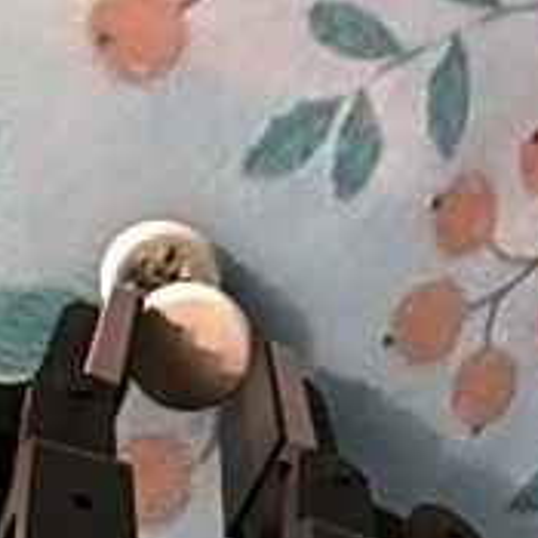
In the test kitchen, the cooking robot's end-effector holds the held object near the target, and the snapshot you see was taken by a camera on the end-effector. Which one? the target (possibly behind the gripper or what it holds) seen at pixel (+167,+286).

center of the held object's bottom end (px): [186, 340]
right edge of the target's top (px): [224, 283]
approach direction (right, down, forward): [-0.26, -0.17, 0.95]
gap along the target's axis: 0.0040 m
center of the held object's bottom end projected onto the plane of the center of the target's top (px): [181, 334]
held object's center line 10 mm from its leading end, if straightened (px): [199, 354]
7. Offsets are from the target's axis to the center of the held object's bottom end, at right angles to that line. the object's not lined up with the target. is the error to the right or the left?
to the right
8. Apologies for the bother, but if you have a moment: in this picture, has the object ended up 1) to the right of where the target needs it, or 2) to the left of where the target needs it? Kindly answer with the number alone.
1
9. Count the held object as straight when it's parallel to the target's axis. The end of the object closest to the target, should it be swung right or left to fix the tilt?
It should be swung left.
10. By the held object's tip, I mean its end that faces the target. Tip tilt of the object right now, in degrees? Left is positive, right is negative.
-11.2°
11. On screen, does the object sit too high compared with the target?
No
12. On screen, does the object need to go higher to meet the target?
Yes
